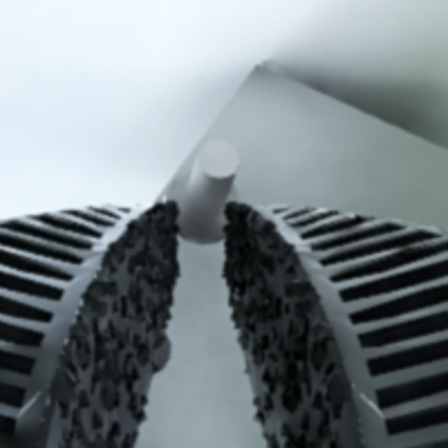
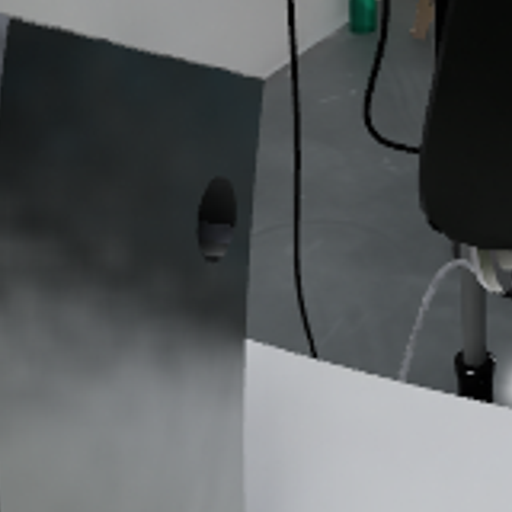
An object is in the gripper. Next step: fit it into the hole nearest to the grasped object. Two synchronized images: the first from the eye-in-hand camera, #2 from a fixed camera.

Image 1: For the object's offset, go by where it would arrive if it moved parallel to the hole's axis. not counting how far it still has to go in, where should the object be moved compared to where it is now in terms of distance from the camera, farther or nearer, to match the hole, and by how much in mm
farther, 2.2 mm
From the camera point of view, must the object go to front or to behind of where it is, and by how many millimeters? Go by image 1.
To behind, 2.2 mm
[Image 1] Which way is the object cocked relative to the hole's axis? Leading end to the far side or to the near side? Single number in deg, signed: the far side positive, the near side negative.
14
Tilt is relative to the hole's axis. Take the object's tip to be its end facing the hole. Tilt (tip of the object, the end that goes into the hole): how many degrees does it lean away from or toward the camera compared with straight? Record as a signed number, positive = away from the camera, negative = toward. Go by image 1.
14°
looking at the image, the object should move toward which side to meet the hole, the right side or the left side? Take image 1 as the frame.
the left side
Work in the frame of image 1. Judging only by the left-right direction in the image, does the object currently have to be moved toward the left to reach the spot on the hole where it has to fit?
Yes
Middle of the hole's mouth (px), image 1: [134, 346]
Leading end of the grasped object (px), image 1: [200, 214]
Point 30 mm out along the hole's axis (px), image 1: [170, 158]
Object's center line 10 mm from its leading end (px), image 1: [216, 164]
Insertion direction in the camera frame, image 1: [-0.16, 0.70, 0.69]
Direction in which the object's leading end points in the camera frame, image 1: [-0.17, 0.51, 0.85]
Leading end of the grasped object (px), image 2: [478, 249]
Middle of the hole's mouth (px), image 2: [217, 219]
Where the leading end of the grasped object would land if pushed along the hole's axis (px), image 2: [196, 212]
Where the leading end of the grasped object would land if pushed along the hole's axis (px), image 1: [165, 370]
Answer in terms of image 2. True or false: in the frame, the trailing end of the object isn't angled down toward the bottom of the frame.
True
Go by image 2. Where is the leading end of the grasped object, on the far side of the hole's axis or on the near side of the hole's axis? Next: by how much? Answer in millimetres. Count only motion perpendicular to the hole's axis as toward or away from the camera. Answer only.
Near side, 4.4 mm
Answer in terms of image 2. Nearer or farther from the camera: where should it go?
farther
